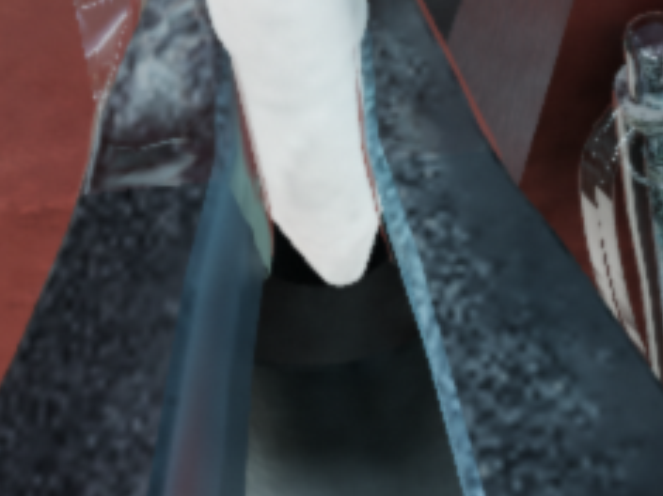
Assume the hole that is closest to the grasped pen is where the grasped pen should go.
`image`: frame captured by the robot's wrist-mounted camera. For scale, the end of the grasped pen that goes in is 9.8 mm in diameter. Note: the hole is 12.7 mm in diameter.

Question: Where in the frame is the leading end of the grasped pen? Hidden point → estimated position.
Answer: [341, 265]
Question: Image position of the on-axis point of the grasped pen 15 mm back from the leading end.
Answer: [315, 138]
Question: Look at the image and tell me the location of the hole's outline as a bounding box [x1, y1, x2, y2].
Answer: [240, 147, 408, 286]
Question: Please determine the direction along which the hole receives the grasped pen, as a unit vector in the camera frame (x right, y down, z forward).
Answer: [0.17, 0.70, 0.69]
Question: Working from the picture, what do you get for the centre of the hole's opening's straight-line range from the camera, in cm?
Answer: 16.2 cm
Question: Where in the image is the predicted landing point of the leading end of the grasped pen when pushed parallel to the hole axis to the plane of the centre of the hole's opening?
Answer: [345, 284]
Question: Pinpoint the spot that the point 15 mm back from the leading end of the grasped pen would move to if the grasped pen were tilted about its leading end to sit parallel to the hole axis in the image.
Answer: [313, 136]
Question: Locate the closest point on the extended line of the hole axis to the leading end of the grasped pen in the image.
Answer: [319, 195]
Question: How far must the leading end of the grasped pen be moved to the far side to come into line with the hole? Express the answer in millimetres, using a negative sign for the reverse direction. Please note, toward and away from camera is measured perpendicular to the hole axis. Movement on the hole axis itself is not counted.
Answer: +6.5
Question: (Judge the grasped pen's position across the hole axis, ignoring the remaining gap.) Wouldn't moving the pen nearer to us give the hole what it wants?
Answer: No
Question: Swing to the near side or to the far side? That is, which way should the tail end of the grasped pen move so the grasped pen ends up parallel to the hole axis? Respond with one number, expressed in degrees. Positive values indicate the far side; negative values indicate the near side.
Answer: +1
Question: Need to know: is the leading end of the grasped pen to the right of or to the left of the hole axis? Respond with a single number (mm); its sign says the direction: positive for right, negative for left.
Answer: +0.5
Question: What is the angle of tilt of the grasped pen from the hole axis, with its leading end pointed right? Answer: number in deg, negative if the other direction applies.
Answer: 0
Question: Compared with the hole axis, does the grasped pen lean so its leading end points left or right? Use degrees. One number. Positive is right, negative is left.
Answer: 0
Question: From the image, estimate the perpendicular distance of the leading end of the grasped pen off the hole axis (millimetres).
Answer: 6.5 mm
